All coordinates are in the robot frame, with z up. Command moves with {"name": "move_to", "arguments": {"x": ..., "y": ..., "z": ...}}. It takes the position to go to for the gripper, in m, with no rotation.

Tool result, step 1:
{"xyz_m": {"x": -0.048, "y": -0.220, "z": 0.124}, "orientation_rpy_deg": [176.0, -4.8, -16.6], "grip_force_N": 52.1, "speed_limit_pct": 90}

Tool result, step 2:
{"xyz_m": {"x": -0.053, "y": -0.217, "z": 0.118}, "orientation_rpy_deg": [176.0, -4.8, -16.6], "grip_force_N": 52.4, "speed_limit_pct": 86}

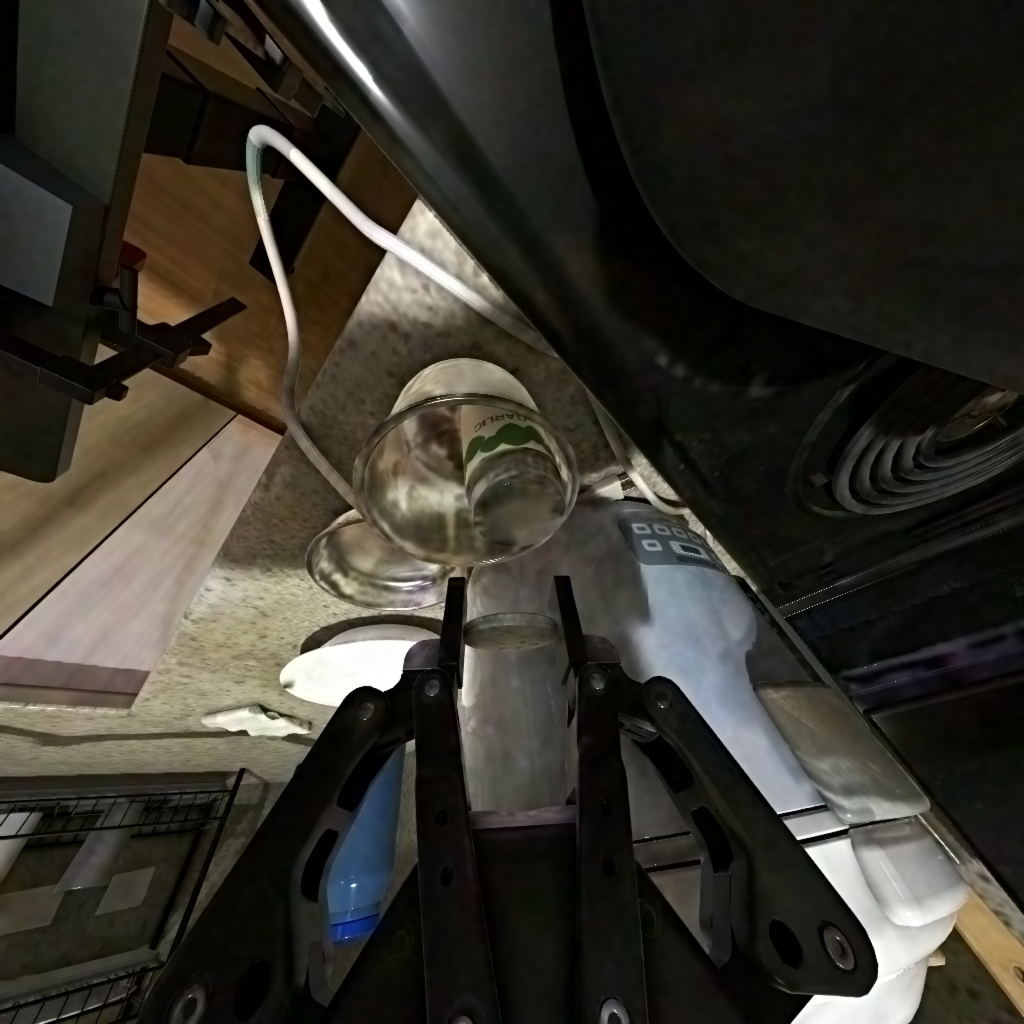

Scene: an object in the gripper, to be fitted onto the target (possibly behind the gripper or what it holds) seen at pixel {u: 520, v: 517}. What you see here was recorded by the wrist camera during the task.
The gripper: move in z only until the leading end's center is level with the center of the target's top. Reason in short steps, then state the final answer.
Now at {"x": -0.053, "y": -0.217, "z": 0.118}
Move by {"x": 0.000, "y": 0.000, "z": -0.034}
x: -0.053 + 0.000 = -0.053
y: -0.217 + 0.000 = -0.217
z: 0.118 - 0.034 = 0.084
=> {"name": "move_to", "arguments": {"x": -0.053, "y": -0.217, "z": 0.084}}

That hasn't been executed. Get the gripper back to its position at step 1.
{"name": "move_to", "arguments": {"x": -0.048, "y": -0.220, "z": 0.124}}

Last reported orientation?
[176.0, -4.8, -16.6]
